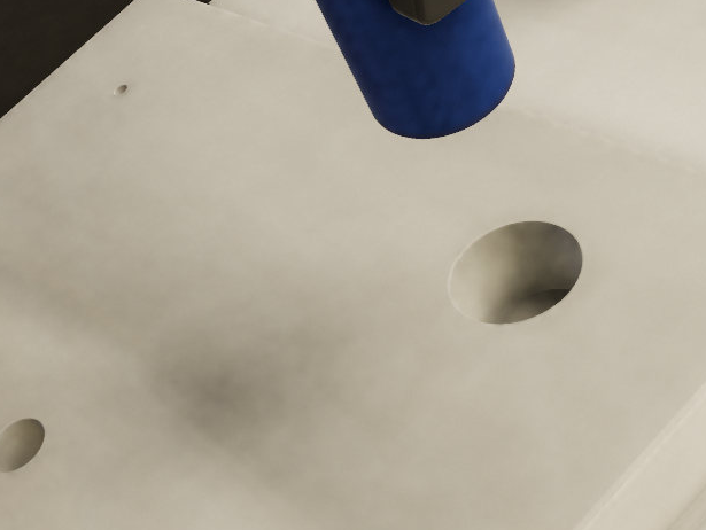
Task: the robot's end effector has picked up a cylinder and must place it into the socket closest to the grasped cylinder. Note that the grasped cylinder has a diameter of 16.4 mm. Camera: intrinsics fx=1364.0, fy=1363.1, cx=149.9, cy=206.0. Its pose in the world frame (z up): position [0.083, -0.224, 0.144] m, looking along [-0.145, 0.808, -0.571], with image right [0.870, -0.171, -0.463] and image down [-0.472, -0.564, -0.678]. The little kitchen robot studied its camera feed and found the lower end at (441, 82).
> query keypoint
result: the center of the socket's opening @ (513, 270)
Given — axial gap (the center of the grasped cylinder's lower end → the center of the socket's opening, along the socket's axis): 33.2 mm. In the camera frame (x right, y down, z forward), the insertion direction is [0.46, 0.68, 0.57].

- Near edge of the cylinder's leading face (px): (465, 132)
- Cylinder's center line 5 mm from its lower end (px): (428, 52)
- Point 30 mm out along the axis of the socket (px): (431, 97)
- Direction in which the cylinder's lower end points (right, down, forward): [0.43, 0.58, 0.69]
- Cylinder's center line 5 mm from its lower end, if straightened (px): (425, 49)
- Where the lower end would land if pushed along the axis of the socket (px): (532, 278)
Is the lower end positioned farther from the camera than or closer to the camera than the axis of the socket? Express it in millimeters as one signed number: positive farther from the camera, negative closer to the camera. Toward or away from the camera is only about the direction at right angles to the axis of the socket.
-2.6
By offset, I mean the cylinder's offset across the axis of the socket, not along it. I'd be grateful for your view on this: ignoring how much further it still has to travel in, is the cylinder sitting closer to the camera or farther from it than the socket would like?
closer
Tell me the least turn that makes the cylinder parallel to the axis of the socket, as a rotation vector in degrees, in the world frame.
[-9, 0, 0]
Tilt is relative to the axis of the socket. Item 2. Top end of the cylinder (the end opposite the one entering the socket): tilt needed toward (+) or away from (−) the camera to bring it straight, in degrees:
-9°
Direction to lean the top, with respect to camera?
Away from the camera.
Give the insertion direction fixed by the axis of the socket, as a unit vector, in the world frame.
[0.00, 0.00, -1.00]
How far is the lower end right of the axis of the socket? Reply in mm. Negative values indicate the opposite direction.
+1.7
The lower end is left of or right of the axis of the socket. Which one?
Right
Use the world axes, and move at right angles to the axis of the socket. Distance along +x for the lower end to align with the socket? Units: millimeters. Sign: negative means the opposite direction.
-1.4
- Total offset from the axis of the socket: 3.1 mm
